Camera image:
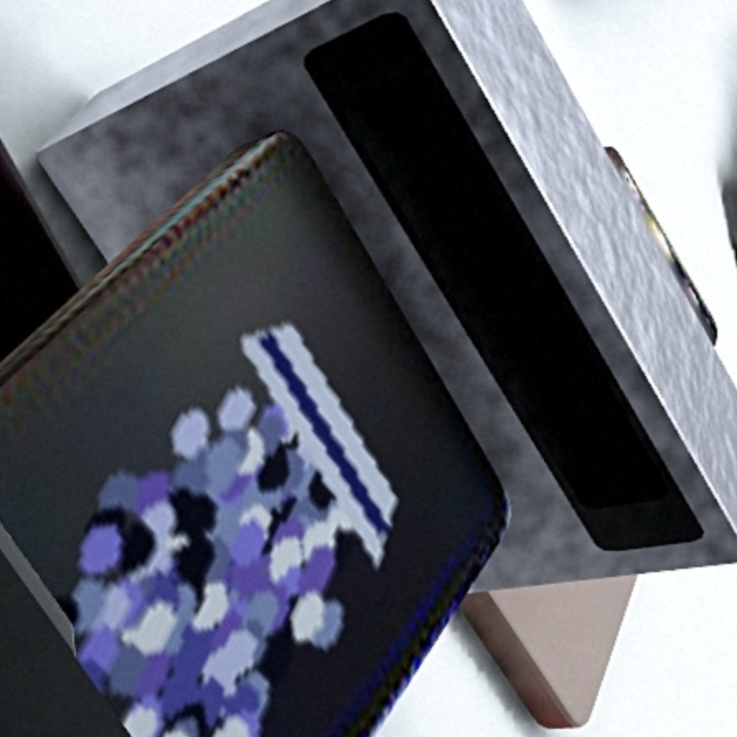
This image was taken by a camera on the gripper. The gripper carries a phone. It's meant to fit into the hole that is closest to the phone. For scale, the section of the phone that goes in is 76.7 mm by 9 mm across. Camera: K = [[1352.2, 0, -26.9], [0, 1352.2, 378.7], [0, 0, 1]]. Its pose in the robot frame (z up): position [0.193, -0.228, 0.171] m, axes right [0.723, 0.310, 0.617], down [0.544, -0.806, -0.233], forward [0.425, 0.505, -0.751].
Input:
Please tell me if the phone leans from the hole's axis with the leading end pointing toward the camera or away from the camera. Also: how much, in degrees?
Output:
Toward, 2.1 degrees
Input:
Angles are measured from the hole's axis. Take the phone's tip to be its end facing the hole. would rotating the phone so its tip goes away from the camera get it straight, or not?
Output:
yes
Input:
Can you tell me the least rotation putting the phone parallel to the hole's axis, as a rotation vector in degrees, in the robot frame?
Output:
[-5, 2, 3]
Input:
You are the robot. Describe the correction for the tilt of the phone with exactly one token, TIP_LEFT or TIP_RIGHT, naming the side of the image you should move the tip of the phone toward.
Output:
TIP_LEFT
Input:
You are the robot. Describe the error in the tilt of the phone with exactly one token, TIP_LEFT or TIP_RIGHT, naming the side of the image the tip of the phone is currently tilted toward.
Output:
TIP_RIGHT
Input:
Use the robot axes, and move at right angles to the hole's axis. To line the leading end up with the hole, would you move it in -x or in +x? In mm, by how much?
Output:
+x, 6 mm
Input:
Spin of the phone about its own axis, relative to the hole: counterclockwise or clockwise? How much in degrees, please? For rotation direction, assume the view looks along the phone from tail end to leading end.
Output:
Counterclockwise, 0.6 degrees
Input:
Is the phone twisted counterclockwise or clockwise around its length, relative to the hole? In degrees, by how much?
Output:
Counterclockwise, 0.6 degrees
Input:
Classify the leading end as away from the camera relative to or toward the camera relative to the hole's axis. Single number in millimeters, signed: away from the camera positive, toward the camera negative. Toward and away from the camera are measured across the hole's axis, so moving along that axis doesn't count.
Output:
9
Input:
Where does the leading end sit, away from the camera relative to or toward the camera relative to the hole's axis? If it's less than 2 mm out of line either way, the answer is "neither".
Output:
Away
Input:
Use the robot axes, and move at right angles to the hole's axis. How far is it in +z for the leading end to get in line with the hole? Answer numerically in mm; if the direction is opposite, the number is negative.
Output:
16
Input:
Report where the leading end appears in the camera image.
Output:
(389, 326)
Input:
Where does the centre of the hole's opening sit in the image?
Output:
(509, 304)
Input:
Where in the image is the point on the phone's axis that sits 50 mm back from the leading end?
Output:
(230, 517)
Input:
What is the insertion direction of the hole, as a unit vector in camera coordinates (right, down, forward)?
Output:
[0.53, -0.59, 0.62]
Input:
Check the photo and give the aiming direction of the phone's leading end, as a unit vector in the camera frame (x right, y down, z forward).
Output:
[0.62, -0.56, 0.56]
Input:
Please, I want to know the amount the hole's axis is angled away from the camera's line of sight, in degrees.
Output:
37.3 degrees
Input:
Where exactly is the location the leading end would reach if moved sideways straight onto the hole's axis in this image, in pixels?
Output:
(496, 329)
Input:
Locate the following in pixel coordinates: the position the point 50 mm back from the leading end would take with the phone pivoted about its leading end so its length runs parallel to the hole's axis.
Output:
(267, 530)
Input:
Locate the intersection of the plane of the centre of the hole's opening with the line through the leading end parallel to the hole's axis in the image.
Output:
(403, 302)
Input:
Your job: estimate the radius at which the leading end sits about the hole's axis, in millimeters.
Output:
17 mm
